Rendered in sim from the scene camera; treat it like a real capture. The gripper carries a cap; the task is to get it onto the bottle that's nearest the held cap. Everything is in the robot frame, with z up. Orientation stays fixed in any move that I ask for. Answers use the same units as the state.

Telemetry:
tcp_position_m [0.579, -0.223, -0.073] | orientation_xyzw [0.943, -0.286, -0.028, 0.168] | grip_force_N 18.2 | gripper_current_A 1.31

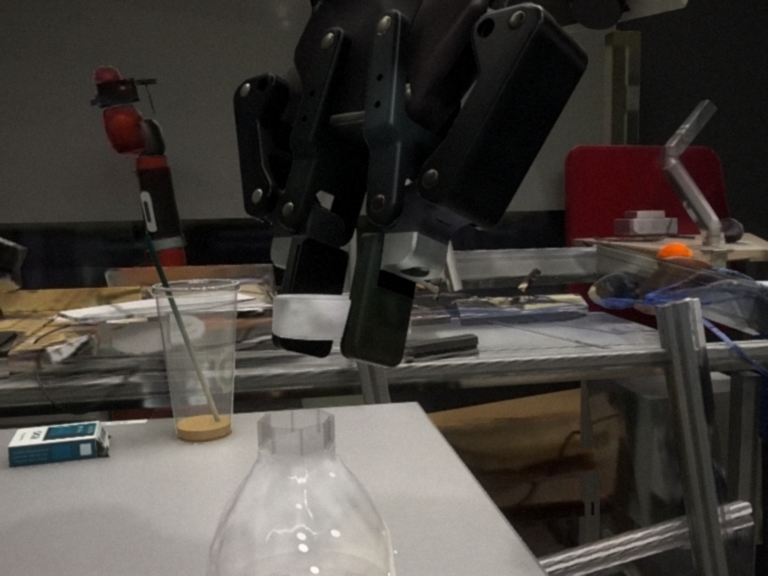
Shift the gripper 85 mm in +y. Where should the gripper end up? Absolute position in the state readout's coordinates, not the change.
[0.579, -0.138, -0.073]
